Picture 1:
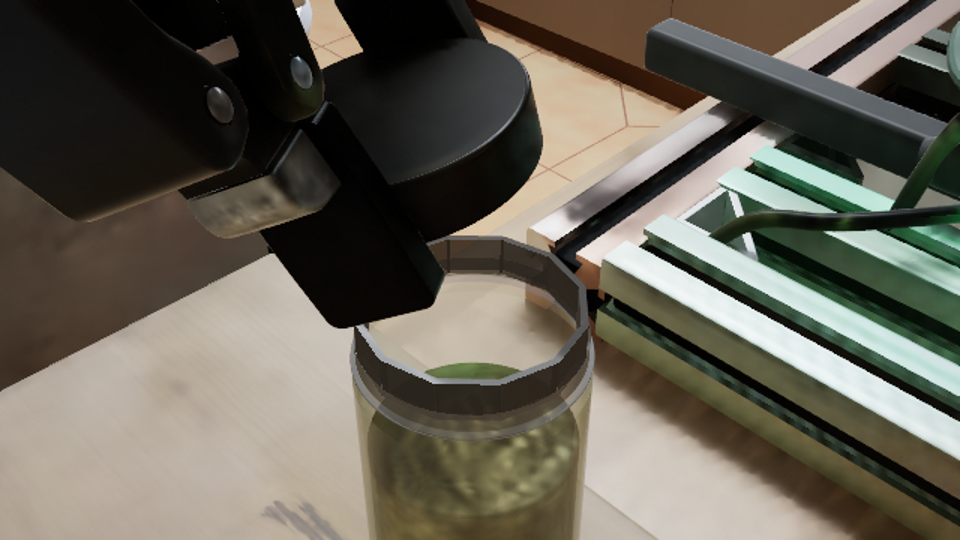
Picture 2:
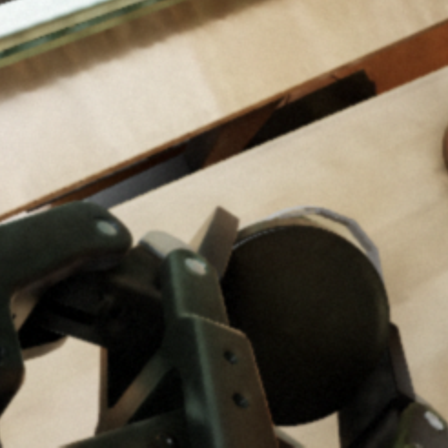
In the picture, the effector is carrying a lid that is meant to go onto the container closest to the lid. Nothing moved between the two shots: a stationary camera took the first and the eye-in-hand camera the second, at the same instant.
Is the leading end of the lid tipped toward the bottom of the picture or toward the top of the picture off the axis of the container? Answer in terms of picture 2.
Up

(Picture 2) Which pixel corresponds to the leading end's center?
(285, 312)

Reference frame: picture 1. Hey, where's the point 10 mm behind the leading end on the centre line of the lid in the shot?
(392, 119)

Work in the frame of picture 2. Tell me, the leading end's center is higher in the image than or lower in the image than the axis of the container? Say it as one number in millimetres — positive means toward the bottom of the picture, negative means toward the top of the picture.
7

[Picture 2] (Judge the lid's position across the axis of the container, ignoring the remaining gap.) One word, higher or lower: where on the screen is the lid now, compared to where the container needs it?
lower

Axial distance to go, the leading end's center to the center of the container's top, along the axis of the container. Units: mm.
23 mm

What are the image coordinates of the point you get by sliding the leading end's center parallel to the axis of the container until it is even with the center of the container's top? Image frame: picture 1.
(412, 267)

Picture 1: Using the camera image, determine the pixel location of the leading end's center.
(407, 165)

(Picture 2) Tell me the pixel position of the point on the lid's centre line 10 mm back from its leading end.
(290, 324)

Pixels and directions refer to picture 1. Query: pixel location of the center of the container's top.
(471, 304)

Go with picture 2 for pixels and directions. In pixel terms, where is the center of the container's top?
(316, 280)

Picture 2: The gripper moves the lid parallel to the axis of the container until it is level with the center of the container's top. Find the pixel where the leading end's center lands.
(269, 306)

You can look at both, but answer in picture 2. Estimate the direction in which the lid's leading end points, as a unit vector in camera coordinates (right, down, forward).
[-0.21, -0.05, 0.98]

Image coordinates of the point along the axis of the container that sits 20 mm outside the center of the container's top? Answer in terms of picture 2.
(333, 282)

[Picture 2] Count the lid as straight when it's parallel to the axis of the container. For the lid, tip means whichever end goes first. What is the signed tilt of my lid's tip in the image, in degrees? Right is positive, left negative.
3°

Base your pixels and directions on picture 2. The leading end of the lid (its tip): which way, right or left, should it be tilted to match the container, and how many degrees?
Left, 3°

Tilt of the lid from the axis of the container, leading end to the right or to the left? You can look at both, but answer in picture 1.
Right

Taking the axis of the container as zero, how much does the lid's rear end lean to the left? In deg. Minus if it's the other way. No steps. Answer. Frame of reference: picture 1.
12
